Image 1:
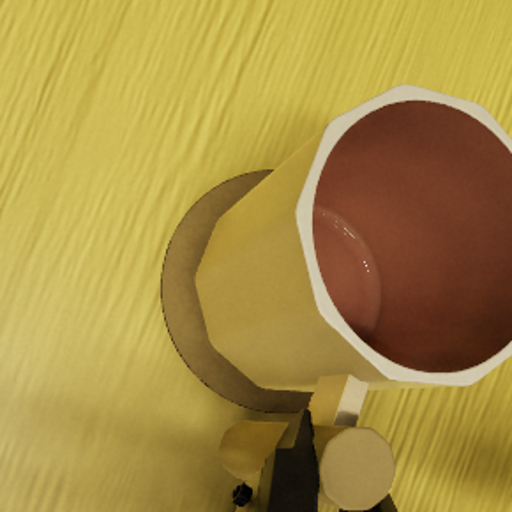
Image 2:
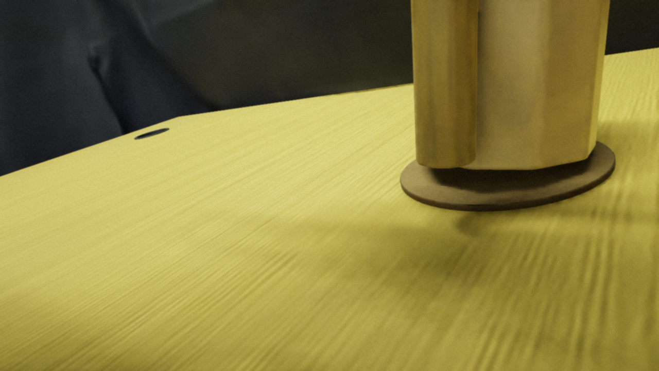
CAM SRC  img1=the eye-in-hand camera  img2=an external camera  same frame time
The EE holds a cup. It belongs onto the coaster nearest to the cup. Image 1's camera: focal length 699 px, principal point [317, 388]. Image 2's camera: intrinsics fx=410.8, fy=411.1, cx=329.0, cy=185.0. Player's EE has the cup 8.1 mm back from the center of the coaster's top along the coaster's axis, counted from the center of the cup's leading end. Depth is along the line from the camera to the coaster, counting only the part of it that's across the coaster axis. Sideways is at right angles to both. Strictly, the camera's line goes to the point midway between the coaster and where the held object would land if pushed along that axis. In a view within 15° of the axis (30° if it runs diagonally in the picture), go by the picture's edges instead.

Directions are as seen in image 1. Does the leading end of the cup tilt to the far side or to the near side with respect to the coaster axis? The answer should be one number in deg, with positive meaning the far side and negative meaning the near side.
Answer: -8
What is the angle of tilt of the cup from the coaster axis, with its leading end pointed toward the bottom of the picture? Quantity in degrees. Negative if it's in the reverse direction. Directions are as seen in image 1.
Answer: +1
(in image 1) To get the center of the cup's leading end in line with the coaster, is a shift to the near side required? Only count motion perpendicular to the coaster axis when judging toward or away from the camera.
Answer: Yes
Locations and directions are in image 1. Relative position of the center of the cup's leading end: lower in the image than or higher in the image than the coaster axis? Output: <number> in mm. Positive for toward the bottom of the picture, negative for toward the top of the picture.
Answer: +1.3
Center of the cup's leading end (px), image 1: [295, 292]
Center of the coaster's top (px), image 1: [285, 292]
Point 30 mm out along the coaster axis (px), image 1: [304, 285]
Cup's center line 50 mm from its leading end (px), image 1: [350, 270]
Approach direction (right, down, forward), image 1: [-0.29, -0.04, 0.96]
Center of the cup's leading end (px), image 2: [499, 147]
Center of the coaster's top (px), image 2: [496, 162]
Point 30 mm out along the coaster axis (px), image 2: [490, 105]
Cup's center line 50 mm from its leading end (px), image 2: [502, 43]
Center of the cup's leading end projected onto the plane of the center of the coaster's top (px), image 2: [501, 162]
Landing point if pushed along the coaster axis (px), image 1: [290, 294]
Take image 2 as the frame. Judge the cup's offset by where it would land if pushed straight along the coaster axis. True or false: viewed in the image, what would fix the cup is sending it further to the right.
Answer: False
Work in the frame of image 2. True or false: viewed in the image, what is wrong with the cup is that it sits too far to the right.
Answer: True
